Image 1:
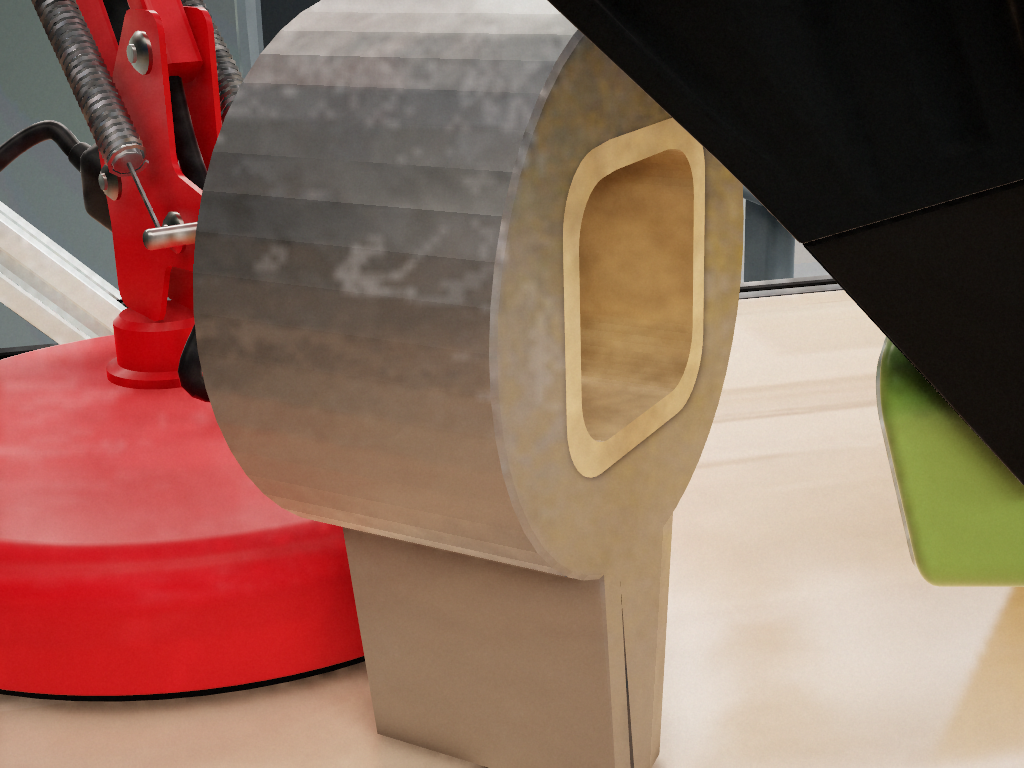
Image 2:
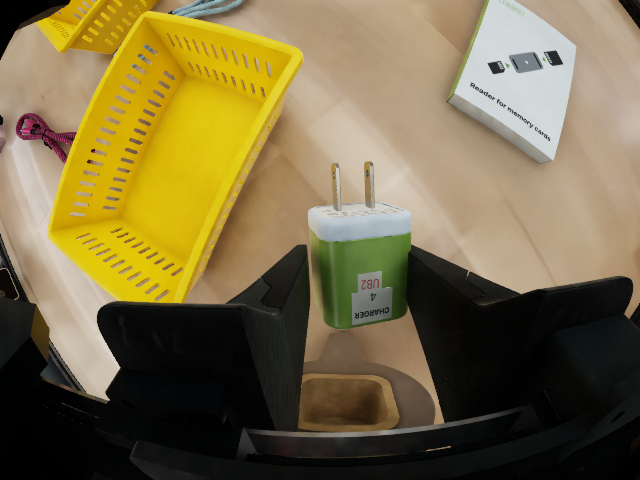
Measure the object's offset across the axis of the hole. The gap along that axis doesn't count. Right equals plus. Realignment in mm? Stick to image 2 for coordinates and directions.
-4 mm

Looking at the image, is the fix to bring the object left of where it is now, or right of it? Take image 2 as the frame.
The fix is to bring it left.

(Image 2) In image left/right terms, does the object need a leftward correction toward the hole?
Yes

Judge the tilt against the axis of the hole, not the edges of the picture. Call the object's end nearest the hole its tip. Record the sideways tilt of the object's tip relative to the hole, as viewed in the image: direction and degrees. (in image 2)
Right, 3°

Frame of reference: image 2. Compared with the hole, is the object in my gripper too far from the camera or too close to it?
It's too far from the camera.

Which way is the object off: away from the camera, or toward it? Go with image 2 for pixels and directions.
away

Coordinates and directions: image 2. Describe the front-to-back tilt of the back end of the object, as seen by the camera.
Leaning toward the camera

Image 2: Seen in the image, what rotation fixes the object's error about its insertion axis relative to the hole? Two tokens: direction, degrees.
clockwise 15
